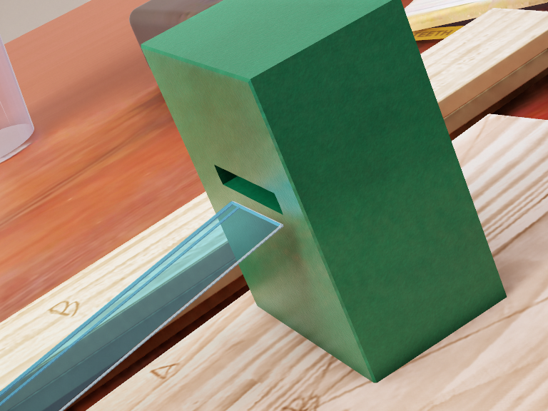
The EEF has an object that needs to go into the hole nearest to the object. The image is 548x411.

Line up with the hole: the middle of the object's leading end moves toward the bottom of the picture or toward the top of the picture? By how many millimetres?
6.9 mm up
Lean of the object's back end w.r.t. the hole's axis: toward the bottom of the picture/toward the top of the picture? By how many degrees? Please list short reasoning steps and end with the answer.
Leading end at (257, 212)
50 mm back along its center line: (111, 333)
If it were straight, that would be at (95, 308)
The difference has a component of 29.9 px toward the bottom of the picture
At about 3.9 px/mm, that's 29.9 / 3.9 = 7.7 mm
Its back end leans asin(7.7 / 50) = 9° that way, so its leading end points toward the top of the picture
Answer: 9° down
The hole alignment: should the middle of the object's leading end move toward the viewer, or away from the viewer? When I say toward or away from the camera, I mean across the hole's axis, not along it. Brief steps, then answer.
Leading end at (257, 212), hole at (247, 188)
Gap along the axis ≈ 2.5 mm
Pushed straight in, it lands at (265, 207)
Its miss has a component of 5.9 px toward the viewer
Scale that way ≈ 1.06 px/mm
Offset = 5.9 / 1.06 = 5.6 mm
Answer: away
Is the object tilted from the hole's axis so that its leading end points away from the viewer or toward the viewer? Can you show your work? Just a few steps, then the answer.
If it were straight, the object would be seen about 74° from end-on
It's seen about 78° from end-on
Its back end leans 78 - 74 = 4° away from the viewer, so its leading end points toward the viewer
Answer: toward
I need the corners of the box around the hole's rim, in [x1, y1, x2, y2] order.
[213, 164, 283, 215]
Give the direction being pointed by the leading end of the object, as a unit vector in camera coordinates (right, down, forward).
[0.75, -0.62, 0.22]
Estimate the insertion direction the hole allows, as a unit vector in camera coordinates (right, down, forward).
[0.82, -0.49, 0.29]
